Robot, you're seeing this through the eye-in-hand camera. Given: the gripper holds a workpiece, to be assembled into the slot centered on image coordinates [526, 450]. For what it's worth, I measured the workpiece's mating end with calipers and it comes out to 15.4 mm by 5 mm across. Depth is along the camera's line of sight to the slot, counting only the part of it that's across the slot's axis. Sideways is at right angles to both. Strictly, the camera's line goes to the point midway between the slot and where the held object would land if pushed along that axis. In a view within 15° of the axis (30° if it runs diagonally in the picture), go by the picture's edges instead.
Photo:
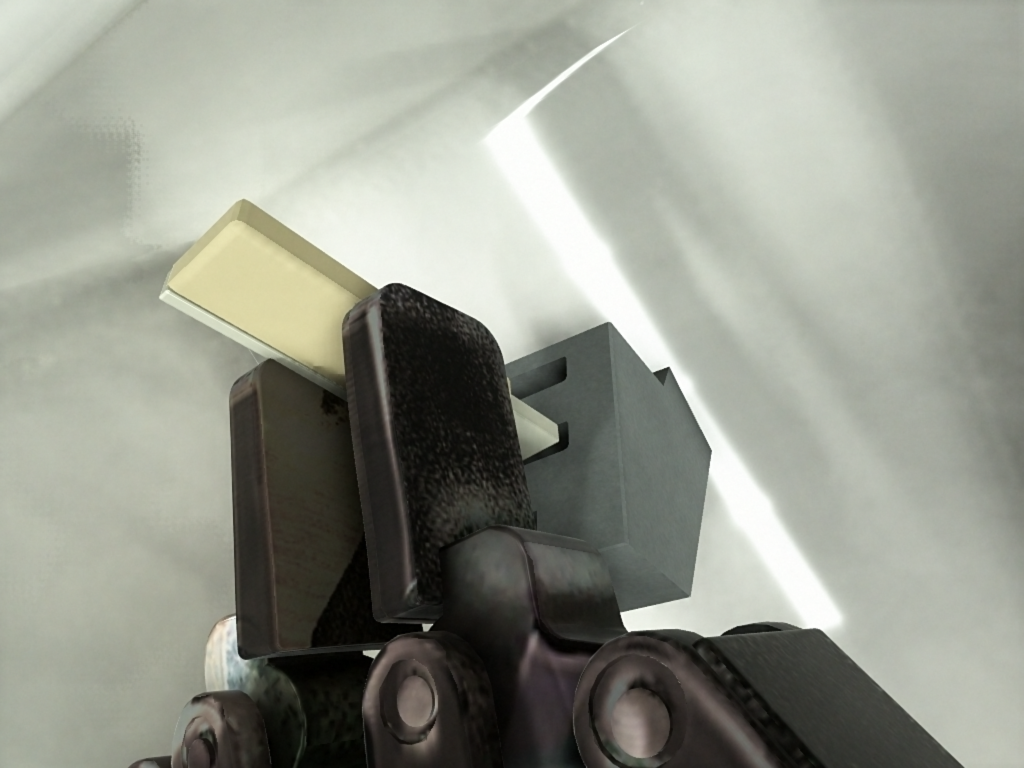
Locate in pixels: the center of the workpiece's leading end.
x=529, y=449
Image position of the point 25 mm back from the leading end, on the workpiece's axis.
x=406, y=374
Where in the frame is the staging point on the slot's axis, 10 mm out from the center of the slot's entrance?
x=492, y=421
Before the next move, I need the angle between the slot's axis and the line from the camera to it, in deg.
46
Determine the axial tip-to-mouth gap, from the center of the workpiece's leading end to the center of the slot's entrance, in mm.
7.8
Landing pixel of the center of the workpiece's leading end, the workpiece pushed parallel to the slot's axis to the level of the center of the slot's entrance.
x=555, y=472
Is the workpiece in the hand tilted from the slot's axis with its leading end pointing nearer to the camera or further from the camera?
nearer
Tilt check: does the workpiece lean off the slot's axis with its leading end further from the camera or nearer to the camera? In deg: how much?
4 degrees nearer
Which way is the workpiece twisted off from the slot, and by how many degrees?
Counterclockwise, 3°
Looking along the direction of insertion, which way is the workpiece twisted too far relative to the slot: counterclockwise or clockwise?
counterclockwise
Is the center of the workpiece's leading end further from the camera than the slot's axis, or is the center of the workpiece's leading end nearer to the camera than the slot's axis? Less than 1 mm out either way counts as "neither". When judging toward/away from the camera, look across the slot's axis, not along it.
nearer
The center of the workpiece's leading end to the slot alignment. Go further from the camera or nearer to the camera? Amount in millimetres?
8.3 mm further
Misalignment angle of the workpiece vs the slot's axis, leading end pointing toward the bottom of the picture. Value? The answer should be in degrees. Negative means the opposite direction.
-7
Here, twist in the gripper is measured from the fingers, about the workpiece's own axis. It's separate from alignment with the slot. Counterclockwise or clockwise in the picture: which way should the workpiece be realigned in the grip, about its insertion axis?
clockwise
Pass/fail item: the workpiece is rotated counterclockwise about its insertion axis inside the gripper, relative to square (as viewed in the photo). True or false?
True
